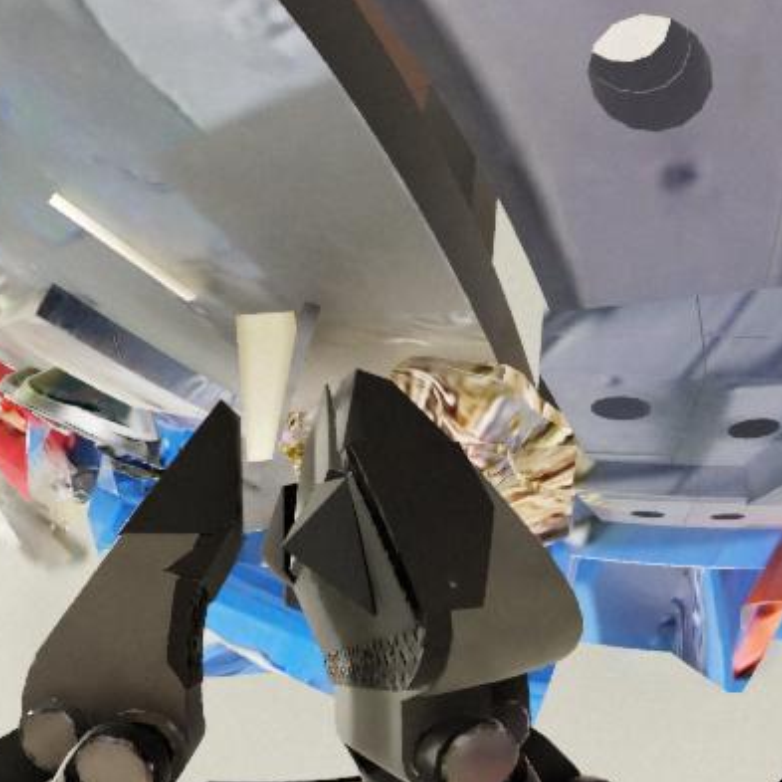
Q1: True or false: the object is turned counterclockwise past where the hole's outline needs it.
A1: True
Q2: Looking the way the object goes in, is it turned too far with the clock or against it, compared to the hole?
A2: Against it
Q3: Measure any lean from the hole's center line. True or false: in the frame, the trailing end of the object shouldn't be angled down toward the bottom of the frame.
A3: False
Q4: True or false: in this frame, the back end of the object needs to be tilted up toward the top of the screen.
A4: False
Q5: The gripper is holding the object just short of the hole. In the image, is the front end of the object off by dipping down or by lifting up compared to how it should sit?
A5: down
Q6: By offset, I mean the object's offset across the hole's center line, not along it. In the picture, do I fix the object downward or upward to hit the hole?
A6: Fix it downward in the picture.
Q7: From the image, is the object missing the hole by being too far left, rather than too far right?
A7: No
